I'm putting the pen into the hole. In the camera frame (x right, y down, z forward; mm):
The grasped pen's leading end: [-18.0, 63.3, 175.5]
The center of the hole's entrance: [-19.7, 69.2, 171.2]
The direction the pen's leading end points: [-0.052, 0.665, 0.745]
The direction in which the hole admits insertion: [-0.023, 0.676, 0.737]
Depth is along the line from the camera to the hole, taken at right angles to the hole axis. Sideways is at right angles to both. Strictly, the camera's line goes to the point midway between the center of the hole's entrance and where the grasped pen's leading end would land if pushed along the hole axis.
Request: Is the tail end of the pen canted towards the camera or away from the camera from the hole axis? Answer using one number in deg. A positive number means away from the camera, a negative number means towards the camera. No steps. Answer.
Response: -1.1
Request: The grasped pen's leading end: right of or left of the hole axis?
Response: Right
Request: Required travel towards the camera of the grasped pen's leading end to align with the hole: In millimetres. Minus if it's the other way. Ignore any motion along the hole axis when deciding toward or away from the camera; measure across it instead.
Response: +6.7
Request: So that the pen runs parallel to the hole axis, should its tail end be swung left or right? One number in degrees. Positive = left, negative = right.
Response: +1.5
